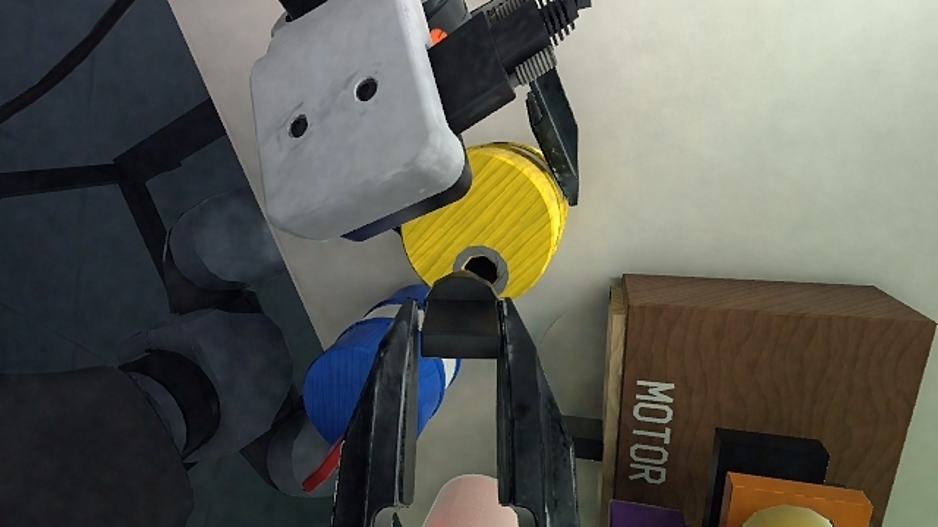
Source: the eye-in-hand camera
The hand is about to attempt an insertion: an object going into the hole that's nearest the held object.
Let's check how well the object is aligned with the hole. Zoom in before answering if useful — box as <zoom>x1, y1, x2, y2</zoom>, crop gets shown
<zoom>390, 230, 540, 380</zoom>
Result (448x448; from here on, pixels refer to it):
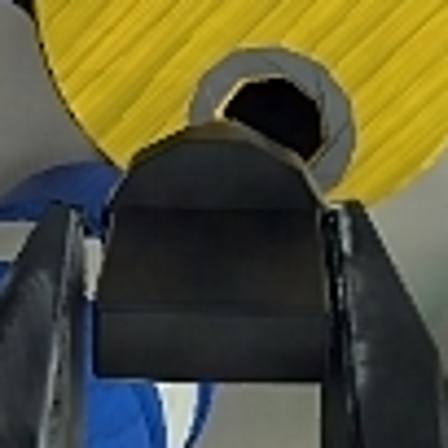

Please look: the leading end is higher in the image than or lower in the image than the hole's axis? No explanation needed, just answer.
higher

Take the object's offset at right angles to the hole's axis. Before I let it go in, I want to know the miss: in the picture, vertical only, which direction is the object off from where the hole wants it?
Up

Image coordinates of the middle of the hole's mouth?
(270, 129)

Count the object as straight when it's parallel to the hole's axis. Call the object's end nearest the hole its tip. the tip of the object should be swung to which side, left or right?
right

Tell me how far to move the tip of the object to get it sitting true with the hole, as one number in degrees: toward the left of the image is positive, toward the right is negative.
-14°

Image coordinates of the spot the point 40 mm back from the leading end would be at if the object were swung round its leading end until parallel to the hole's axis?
(96, 303)

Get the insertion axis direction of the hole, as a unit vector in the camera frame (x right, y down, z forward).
[0.25, -0.28, 0.93]

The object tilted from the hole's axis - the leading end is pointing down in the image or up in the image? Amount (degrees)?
up, 3°

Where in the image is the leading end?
(219, 157)

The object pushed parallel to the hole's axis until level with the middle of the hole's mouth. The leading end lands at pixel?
(268, 98)

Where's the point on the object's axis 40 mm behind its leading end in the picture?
(211, 331)
